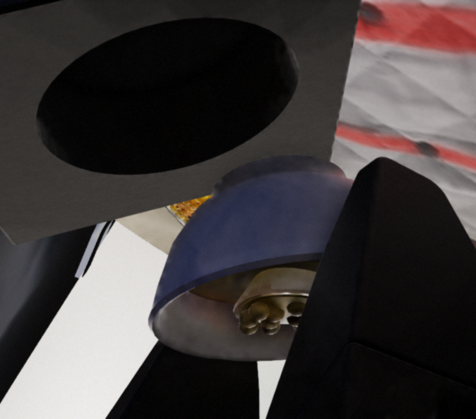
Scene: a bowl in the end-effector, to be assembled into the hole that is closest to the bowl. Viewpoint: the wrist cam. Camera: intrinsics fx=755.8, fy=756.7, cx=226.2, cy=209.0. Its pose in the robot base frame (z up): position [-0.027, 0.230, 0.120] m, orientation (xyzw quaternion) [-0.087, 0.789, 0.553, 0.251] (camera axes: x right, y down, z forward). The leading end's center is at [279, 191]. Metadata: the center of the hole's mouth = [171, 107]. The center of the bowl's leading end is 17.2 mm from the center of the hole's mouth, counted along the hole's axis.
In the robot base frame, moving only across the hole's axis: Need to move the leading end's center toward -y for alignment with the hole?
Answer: Yes

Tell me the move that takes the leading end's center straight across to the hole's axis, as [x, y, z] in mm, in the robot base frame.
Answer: [8.6, -4.2, 8.6]

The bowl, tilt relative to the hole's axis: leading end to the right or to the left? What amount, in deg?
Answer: Right, 9 deg

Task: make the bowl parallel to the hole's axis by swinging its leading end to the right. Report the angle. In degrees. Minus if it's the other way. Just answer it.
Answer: -9

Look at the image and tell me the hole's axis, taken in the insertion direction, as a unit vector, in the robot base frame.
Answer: [0.71, 0.00, -0.71]

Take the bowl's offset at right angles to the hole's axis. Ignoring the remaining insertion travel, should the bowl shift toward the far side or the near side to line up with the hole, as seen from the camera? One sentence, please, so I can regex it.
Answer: It should shift toward the near side.

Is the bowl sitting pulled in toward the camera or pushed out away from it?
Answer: Pushed out away from the camera, 4.1 mm.

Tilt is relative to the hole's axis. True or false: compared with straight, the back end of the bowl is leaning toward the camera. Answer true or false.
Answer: true

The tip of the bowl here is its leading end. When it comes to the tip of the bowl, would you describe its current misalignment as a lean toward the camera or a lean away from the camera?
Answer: Away

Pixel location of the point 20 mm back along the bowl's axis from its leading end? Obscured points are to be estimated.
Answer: [296, 316]

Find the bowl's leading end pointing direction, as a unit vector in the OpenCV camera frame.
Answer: [-0.09, -0.88, 0.46]

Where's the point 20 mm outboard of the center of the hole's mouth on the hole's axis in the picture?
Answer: [202, 221]

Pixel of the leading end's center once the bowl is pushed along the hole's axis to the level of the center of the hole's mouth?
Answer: [248, 97]

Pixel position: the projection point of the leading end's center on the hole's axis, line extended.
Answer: [198, 204]
